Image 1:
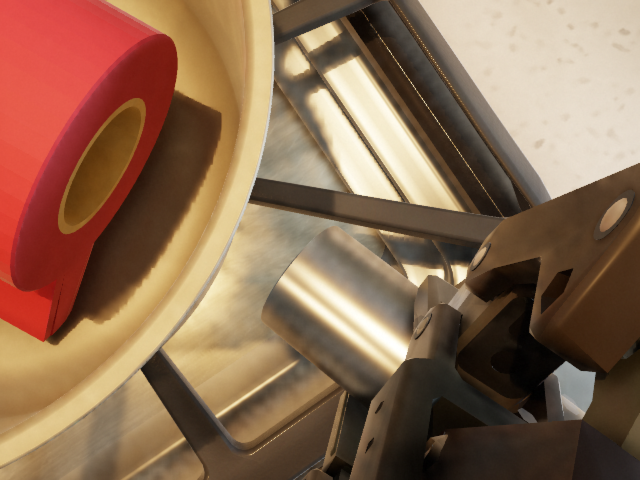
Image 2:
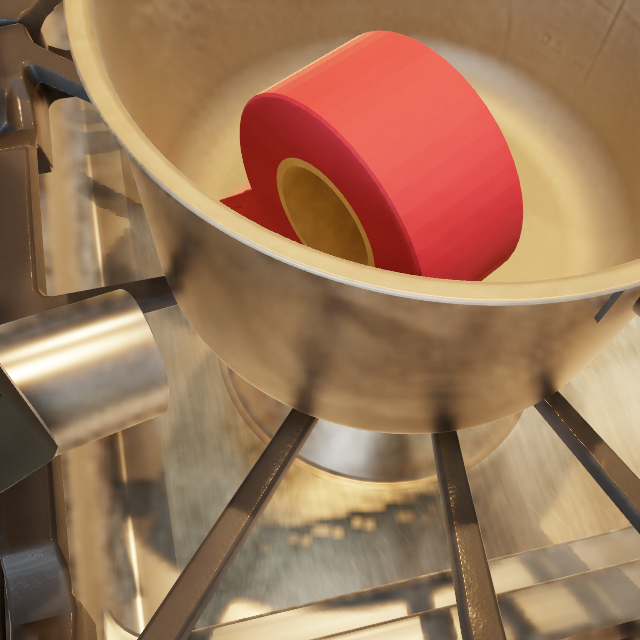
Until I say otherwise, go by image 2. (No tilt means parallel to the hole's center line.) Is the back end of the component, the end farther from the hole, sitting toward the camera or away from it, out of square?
Toward the camera

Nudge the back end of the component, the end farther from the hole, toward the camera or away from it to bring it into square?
Away from it

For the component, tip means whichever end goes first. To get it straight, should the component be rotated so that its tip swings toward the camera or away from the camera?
Toward the camera

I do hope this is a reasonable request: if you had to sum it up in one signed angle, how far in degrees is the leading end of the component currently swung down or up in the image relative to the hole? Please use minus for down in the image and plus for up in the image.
-15°

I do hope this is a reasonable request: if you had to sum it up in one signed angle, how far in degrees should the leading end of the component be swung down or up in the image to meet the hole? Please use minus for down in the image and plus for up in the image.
+15°
